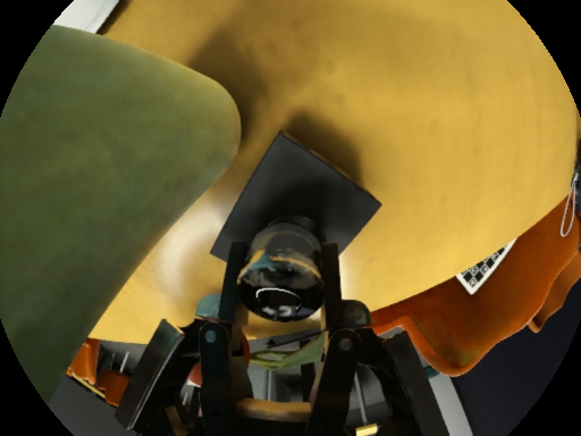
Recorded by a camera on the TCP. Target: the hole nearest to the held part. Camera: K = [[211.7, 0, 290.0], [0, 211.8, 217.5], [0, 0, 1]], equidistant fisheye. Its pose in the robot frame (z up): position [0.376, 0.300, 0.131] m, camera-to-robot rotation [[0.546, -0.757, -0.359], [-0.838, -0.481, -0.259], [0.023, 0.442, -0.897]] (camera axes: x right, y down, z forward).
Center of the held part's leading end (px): [286, 251]
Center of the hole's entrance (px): [293, 246]
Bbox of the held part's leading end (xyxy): [253, 221, 320, 276]
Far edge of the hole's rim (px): [293, 272]
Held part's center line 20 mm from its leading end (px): [283, 276]
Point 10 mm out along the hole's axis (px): [293, 257]
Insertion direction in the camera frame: [-0.02, -0.44, 0.90]
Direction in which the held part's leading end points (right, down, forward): [0.05, -0.44, 0.90]
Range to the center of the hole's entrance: 11.8 cm
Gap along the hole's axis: 4.8 mm
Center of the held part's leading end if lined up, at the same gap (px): [293, 251]
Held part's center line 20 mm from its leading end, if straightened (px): [286, 276]
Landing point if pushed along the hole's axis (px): [286, 246]
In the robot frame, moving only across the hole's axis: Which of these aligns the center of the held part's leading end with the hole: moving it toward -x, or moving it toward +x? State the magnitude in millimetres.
2.1 mm +x
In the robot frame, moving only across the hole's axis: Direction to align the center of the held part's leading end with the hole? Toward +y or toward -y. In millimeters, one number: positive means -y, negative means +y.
3.2
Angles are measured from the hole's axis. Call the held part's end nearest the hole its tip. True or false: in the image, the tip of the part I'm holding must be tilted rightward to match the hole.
False
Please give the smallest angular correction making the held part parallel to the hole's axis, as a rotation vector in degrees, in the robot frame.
[4, 2, 0]
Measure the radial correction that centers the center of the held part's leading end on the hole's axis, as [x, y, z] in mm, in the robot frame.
[2.1, -3.2, 0.0]
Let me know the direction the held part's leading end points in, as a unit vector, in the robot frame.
[0.03, -0.06, -1.00]
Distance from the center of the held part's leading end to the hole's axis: 3.8 mm
